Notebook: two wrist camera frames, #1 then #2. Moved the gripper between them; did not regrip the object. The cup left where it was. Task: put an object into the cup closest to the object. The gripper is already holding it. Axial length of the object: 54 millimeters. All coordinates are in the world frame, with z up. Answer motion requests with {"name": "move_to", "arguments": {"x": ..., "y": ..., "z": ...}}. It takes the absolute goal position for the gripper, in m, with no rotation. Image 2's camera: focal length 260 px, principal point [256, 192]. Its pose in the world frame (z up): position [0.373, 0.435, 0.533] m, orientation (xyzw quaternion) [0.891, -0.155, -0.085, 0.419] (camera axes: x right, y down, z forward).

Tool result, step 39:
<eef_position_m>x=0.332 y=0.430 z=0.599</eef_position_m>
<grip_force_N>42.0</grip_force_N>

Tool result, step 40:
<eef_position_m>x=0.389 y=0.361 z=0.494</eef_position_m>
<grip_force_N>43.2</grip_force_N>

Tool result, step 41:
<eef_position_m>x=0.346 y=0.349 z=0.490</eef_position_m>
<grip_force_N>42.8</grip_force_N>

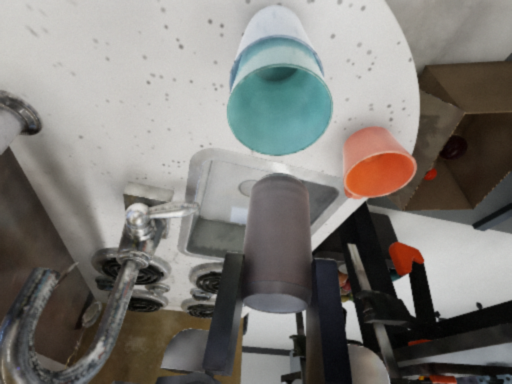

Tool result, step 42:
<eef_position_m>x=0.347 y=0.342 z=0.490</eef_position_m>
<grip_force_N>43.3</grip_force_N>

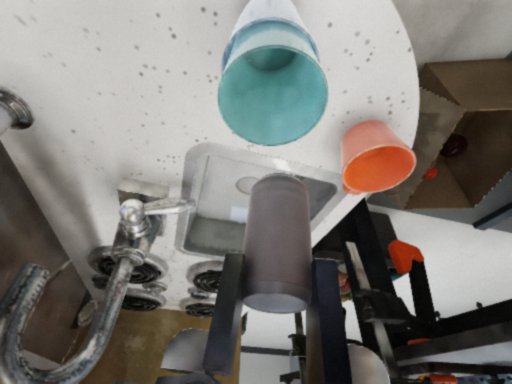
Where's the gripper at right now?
x=0.347 y=0.342 z=0.490
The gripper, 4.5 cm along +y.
{"name": "move_to", "arguments": {"x": 0.347, "y": 0.387, "z": 0.490}}
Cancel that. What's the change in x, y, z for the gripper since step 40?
x=-0.042 y=-0.019 z=-0.004
